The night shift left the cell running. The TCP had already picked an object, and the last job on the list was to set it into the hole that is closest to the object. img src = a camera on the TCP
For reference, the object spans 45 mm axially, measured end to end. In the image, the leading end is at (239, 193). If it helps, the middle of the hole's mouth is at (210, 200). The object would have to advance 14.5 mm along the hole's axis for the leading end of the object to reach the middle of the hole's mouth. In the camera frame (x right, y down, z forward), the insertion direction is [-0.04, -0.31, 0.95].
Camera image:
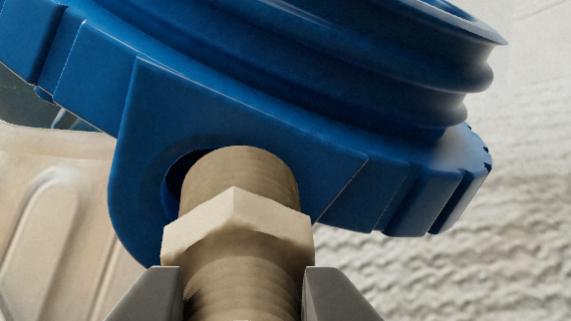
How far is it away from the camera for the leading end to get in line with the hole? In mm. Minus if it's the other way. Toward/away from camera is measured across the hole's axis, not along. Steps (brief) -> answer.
Leading end at (239, 193), hole at (210, 200)
Gap along the axis ≈ 14.5 mm
Pushed straight in, it lands at (237, 147)
Its miss has a component of 52.9 px nearer to the camera
Scale that way ≈ 6.87 px/mm
Offset = 52.9 / 6.87 = 7.7 mm
Answer: 7.7

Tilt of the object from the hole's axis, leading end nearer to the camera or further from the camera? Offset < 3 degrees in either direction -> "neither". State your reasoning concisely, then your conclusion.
If it were straight, the object would be seen about 25° from end-on
It's seen about 33° from end-on
Its back end leans 33 - 25 = 8° further from the camera, so its leading end points nearer to the camera
Answer: Nearer

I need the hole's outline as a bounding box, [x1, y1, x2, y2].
[146, 141, 273, 257]

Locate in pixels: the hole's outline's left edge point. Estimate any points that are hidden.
(146, 201)

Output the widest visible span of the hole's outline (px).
127

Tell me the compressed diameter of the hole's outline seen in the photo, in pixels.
115

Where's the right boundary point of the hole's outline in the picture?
(273, 199)

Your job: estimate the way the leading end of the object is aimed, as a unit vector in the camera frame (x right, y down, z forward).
[-0.02, -0.44, 0.90]

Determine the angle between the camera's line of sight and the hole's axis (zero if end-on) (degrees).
25

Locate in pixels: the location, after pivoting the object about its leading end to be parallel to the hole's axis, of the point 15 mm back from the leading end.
(243, 259)

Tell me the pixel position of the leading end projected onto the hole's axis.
(208, 253)

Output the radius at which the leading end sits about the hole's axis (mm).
8.5
